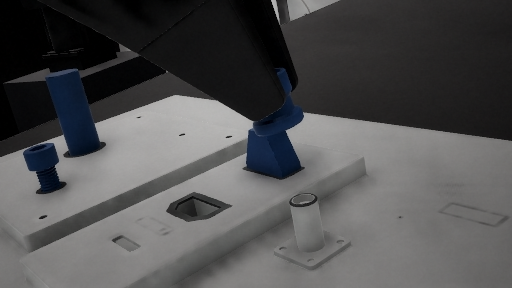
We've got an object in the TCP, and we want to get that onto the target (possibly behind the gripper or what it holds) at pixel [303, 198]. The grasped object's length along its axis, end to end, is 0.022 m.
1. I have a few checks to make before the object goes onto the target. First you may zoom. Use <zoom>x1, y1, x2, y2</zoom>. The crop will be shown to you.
<zoom>180, 70, 340, 230</zoom>
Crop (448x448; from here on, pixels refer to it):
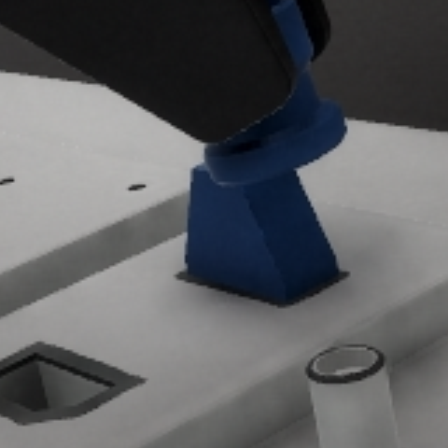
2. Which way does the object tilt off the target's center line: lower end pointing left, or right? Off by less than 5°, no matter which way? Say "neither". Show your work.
Lower end at (280, 156)
10 mm back along its center line: (246, 66)
If it were straight, that would be at (263, 62)
The difference has a component of 16.9 px left
At about 10.02 px/mm, that's 16.9 / 10.02 = 1.7 mm
Its upper end leans asin(1.7 / 10) = 10° that way, so its lower end points right
Answer: right
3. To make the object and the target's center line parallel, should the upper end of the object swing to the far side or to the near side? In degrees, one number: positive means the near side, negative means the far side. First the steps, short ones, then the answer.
Lower end at (280, 156)
10 mm back along its center line: (246, 66)
If it were straight, that would be at (263, 62)
The difference has a component of 1.1 px to the far side
At about 2.44 px/mm, that's 1.1 / 2.44 = 0.5 mm
Its upper end leans asin(0.5 / 10) = 3° that way, so its lower end points to the near side
Answer: 3
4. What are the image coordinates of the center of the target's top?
(344, 361)
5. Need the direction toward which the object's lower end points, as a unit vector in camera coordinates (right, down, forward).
[0.35, 0.90, 0.26]
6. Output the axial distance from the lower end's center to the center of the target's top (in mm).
22.8 mm
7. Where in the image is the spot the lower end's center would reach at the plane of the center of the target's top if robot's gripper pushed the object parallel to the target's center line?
(317, 358)
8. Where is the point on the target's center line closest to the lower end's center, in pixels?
(308, 157)
